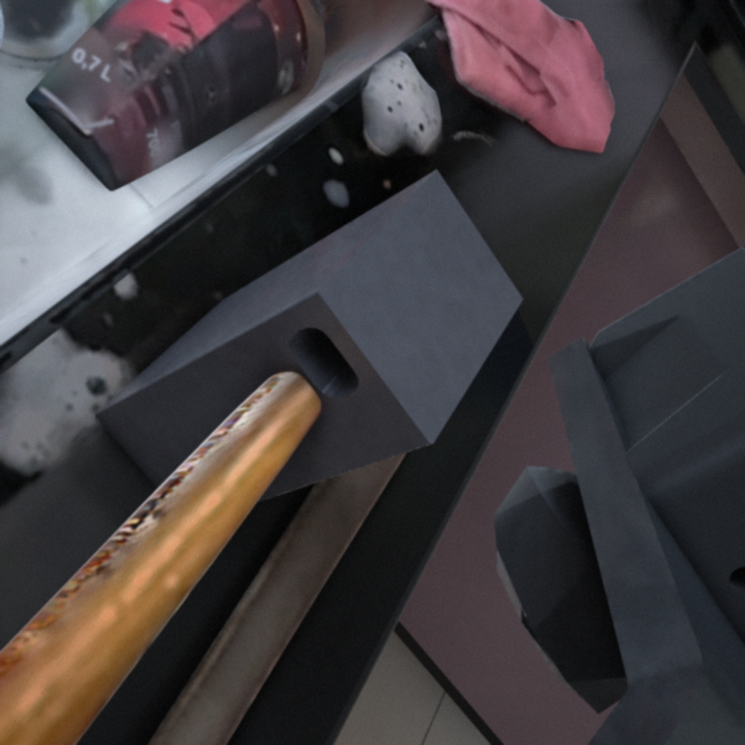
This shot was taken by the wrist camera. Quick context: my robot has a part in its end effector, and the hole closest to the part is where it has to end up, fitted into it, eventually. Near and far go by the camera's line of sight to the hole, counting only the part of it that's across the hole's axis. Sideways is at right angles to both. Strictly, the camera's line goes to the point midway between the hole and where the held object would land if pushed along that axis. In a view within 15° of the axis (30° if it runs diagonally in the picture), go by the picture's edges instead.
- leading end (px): (298, 391)
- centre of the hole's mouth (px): (323, 363)
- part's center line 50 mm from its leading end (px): (127, 592)
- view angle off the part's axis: 50°
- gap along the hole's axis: 0.2 mm
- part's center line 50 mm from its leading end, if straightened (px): (127, 589)
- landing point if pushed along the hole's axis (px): (298, 390)
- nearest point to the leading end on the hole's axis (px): (322, 364)

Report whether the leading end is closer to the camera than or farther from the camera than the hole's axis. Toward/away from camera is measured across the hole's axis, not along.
farther

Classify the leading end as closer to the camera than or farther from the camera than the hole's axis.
farther

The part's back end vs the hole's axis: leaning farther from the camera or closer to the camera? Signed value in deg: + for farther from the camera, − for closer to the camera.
1
